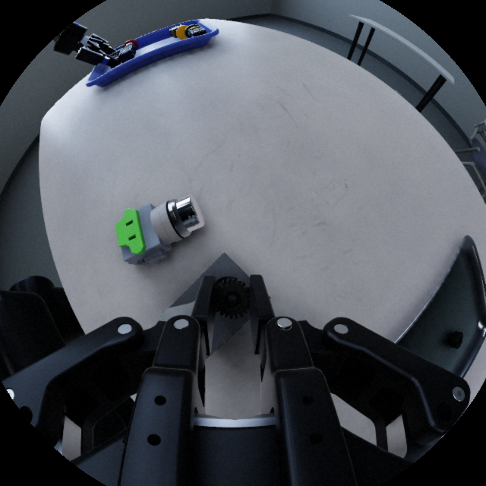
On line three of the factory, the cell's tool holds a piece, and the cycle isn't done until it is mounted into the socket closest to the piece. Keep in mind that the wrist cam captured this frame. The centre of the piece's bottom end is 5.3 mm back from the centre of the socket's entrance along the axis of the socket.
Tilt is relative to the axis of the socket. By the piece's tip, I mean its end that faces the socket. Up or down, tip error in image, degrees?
Up 6°
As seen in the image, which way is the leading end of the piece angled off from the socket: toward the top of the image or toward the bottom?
top
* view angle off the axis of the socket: 7 degrees
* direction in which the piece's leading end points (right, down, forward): [-0.05, 0.11, 0.99]
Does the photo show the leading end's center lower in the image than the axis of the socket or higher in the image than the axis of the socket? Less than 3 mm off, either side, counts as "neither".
neither
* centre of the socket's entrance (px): [228, 294]
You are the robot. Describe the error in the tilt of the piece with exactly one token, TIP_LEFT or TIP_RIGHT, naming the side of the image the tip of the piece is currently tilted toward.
TIP_LEFT
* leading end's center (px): [232, 296]
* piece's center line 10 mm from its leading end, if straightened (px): [230, 297]
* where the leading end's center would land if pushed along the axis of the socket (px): [233, 295]
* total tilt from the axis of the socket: 7 degrees
